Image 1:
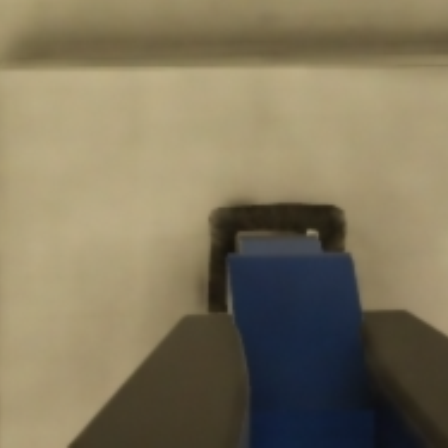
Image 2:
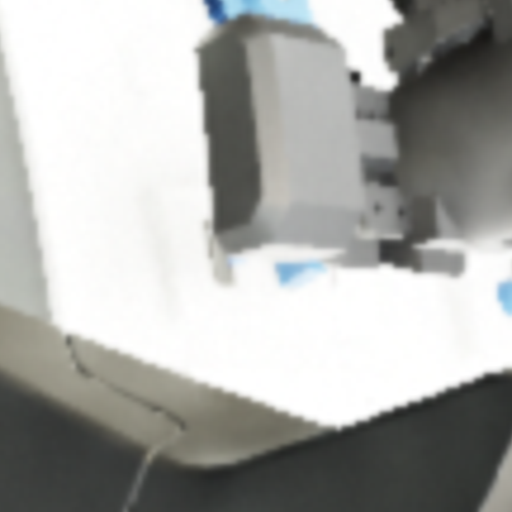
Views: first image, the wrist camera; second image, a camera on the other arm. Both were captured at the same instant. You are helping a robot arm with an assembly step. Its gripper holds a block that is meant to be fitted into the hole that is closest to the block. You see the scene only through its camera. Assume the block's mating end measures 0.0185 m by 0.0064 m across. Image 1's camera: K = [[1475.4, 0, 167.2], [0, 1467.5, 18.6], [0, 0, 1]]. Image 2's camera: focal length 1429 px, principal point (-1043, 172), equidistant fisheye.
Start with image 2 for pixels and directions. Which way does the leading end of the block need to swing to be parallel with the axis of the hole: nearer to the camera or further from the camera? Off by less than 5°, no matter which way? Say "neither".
neither
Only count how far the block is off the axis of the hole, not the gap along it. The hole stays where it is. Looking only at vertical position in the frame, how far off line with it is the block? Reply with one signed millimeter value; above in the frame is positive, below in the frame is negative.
+1.9 mm
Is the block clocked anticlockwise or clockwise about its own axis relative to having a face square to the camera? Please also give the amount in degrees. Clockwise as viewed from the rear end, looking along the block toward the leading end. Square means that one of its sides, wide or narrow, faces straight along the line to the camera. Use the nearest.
Can't tell exactly from this view: probably between 45° clockwise and 10° clockwise. I'd look again from closer, or from another side.
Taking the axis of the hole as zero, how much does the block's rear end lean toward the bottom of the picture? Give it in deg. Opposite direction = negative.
3
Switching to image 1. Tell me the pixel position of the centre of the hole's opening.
(277, 337)
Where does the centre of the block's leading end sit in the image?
(278, 342)
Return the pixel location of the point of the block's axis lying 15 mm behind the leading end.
(295, 412)
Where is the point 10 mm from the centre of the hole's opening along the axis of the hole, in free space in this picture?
(287, 371)
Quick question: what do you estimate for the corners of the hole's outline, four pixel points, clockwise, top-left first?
(234, 230), (319, 229), (320, 444), (235, 445)
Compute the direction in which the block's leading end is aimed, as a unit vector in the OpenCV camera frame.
[-0.01, -0.13, 0.99]
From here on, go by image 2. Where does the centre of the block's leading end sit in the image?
(230, 239)
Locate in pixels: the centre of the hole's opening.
(219, 253)
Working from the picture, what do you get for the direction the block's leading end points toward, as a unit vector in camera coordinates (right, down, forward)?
[0.09, 0.37, 0.92]
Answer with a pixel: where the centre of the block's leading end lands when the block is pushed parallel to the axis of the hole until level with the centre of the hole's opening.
(217, 248)
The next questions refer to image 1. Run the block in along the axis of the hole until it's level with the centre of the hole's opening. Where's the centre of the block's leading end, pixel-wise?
(271, 317)
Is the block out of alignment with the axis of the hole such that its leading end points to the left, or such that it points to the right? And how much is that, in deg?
Right, 1°
